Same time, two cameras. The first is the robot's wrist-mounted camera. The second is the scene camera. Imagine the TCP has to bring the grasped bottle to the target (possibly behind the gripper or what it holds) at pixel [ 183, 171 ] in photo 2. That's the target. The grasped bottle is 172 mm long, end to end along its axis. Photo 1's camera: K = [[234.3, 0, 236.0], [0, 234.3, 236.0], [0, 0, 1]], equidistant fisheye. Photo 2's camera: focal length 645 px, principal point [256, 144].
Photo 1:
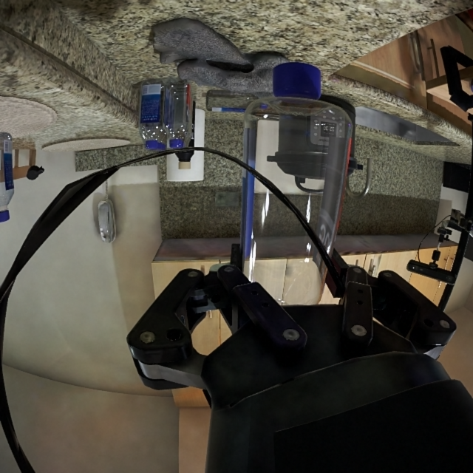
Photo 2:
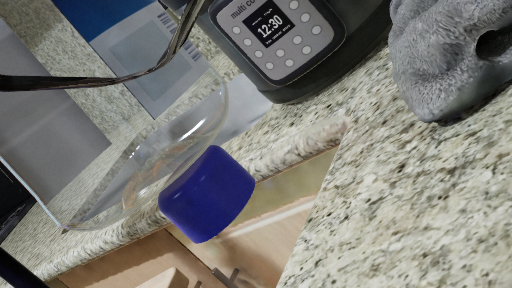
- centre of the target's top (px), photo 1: [296, 99]
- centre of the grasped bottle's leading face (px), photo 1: [297, 103]
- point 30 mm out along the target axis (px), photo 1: [296, 143]
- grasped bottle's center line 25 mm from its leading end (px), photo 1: [295, 142]
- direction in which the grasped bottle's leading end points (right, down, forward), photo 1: [0.02, -0.90, -0.43]
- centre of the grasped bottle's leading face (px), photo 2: [166, 175]
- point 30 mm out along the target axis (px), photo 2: [119, 111]
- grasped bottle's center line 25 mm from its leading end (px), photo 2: [115, 117]
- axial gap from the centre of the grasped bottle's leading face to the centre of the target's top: 5.2 mm
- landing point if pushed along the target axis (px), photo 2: [177, 185]
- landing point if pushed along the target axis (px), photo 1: [297, 95]

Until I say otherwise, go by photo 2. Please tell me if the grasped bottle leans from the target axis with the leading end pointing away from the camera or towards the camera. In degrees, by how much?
6 deg towards

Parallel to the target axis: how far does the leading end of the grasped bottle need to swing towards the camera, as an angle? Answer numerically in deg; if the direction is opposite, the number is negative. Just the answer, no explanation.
-6

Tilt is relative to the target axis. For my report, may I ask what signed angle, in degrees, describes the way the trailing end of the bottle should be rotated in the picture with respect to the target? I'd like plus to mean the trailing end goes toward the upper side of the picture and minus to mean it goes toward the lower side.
-6°

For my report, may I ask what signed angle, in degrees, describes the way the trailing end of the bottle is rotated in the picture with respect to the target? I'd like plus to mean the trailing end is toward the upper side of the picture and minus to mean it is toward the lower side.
+6°

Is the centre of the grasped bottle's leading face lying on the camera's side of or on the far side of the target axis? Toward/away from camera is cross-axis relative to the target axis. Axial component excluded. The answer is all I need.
camera's side

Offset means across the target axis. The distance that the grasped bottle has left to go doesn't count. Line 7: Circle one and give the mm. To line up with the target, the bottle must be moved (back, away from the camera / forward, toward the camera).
Back, away from the camera, 6.9 mm

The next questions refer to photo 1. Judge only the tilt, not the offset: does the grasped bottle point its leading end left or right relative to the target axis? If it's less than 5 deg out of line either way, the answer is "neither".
neither
